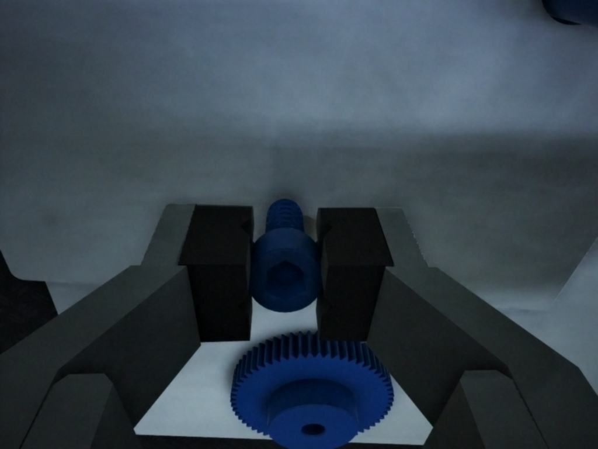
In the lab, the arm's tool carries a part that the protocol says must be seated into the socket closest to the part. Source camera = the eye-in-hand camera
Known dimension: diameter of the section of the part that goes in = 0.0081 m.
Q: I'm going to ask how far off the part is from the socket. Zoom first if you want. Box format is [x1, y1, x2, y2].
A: [210, 110, 450, 350]
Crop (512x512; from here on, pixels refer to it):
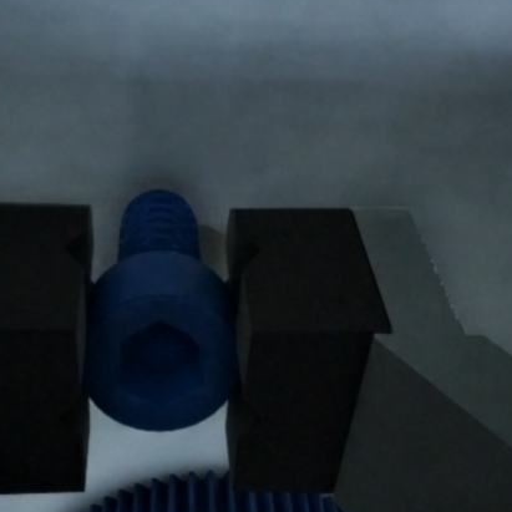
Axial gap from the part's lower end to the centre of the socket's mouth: 3.9 mm
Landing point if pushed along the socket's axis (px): (159, 205)
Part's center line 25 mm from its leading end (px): (160, 348)

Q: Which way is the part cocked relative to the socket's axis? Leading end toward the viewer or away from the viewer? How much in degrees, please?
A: Away, 11°

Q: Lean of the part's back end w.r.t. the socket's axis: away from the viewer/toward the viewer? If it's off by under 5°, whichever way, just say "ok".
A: Toward
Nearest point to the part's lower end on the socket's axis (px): (194, 278)
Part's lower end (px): (159, 225)
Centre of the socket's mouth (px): (193, 257)
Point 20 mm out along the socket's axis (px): (196, 380)

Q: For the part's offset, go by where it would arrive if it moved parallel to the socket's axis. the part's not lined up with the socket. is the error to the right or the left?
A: to the left

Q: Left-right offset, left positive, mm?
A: 3.9 mm

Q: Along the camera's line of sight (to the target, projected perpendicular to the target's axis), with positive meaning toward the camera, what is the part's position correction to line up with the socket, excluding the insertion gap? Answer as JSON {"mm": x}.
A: {"mm": -7.2}

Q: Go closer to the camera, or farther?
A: Farther.
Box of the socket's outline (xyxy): [155, 225, 232, 287]
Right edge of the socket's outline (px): (232, 257)
